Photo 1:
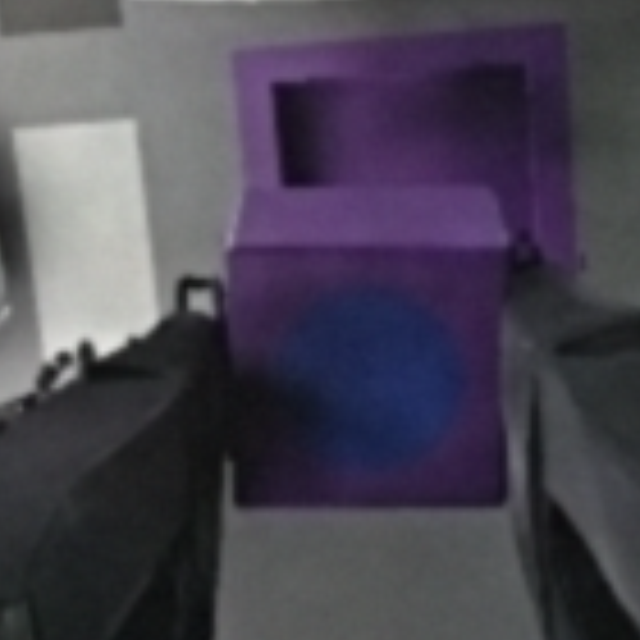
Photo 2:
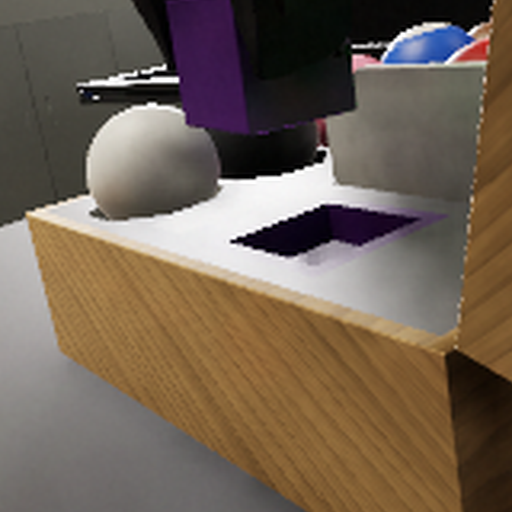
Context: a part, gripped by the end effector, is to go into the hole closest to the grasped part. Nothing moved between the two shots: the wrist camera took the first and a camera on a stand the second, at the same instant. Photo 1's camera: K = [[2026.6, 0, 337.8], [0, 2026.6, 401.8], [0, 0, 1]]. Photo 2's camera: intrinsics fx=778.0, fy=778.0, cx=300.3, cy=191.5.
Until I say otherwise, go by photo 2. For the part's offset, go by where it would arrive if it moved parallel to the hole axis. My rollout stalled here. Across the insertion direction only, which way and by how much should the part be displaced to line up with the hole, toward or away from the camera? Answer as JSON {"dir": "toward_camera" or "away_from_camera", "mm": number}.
{"dir": "toward_camera", "mm": 1}
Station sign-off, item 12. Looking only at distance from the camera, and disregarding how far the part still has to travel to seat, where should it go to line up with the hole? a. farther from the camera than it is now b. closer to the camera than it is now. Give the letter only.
b
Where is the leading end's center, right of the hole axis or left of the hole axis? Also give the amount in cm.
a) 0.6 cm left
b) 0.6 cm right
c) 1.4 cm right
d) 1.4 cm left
a
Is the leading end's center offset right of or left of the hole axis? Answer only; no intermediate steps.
Left
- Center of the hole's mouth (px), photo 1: (409, 199)
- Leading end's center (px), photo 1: (367, 306)
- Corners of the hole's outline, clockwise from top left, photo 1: (269, 81), (534, 64), (543, 314), (289, 328)
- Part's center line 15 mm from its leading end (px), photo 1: (368, 355)
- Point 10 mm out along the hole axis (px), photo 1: (409, 225)
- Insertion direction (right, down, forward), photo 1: [0.03, -0.33, 0.94]
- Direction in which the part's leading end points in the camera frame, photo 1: [0.01, -0.31, 0.95]
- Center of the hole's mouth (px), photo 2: (322, 230)
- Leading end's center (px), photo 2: (270, 118)
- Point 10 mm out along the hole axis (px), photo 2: (313, 176)
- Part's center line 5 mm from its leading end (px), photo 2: (266, 90)
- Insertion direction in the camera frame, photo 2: [0.15, 0.96, 0.25]
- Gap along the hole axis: 2.1 cm
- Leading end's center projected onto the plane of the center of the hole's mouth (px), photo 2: (289, 234)
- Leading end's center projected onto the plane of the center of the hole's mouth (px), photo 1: (370, 245)
